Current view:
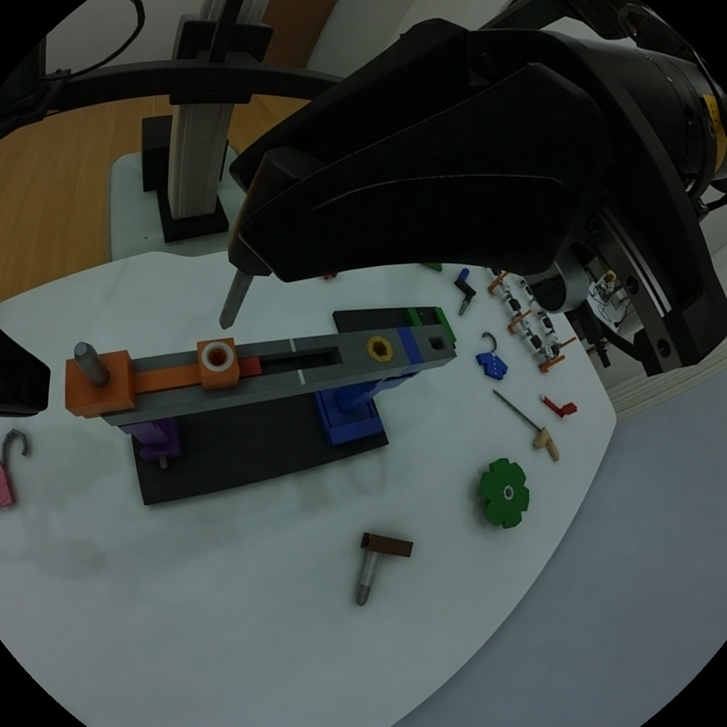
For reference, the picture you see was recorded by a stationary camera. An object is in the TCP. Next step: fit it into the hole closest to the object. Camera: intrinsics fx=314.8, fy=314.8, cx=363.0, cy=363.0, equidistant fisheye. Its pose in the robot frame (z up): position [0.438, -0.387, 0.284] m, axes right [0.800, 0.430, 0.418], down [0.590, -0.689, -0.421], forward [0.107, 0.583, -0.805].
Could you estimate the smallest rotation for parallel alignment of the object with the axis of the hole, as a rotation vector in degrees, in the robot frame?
[6, -6, 0]
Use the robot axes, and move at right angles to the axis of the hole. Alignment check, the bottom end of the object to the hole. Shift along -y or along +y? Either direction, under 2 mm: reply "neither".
neither
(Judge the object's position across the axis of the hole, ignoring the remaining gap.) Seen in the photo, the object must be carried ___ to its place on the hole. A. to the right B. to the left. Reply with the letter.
B
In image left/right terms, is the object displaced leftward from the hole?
No
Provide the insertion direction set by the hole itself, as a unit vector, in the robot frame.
[0.00, 0.00, -1.00]
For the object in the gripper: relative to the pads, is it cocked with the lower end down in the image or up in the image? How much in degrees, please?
0.0 deg
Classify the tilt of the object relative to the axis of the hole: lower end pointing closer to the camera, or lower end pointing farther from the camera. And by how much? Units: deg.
closer, 1.5 deg
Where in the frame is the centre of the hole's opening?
(217, 356)
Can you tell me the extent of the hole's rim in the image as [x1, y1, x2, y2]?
[207, 346, 228, 366]
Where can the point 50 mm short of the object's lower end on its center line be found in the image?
(263, 233)
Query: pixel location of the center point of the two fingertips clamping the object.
(258, 221)
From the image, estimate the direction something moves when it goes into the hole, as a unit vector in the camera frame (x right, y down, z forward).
[-0.42, 0.42, 0.81]
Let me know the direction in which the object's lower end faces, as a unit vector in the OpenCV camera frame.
[-0.54, 0.43, 0.72]
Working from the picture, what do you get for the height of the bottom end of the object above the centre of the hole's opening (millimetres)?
24.6 mm
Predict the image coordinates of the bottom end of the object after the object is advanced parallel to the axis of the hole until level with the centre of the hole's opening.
(221, 355)
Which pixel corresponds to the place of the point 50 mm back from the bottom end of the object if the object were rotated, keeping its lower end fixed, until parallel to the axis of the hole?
(236, 231)
